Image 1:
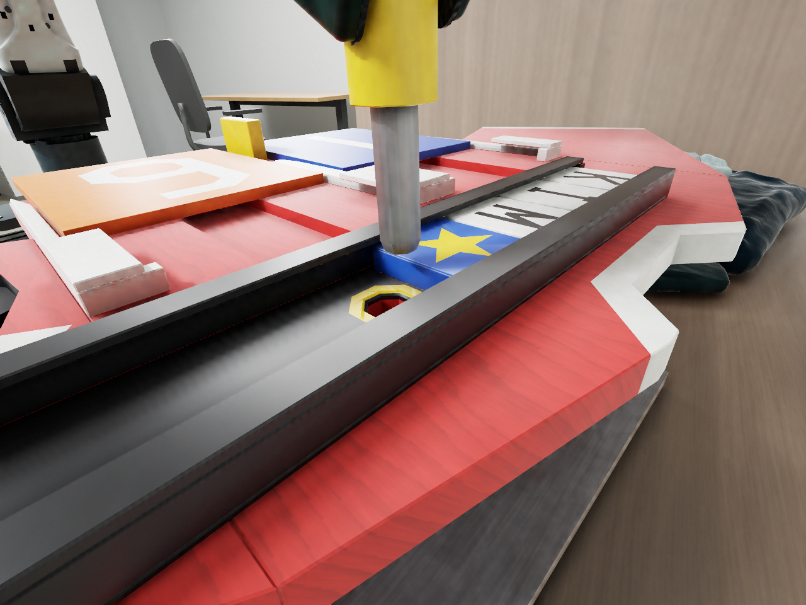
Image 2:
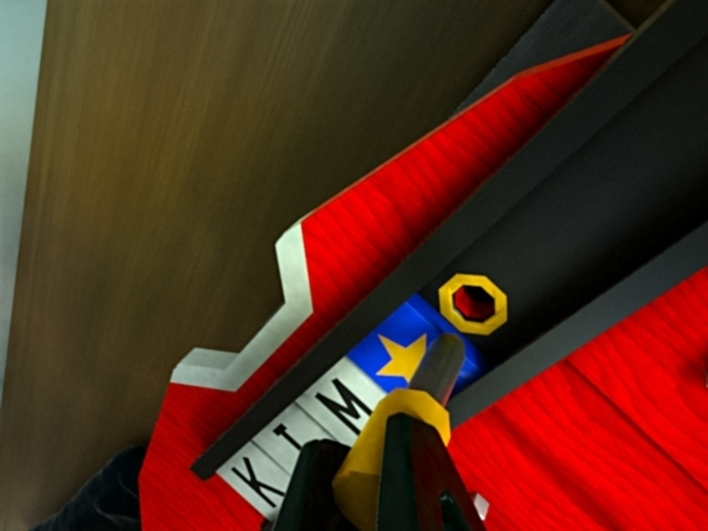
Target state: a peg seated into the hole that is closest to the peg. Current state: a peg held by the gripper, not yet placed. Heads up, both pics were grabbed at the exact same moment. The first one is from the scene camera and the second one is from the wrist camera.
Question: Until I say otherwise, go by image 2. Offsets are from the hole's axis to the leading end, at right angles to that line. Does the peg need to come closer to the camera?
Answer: Yes.

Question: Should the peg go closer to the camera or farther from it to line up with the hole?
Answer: Closer

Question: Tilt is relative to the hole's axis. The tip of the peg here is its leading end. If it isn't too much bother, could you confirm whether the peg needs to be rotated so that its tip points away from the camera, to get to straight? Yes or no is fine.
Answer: No

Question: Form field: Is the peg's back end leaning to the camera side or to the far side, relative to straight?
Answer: The back end leans 1.5° to the camera side.
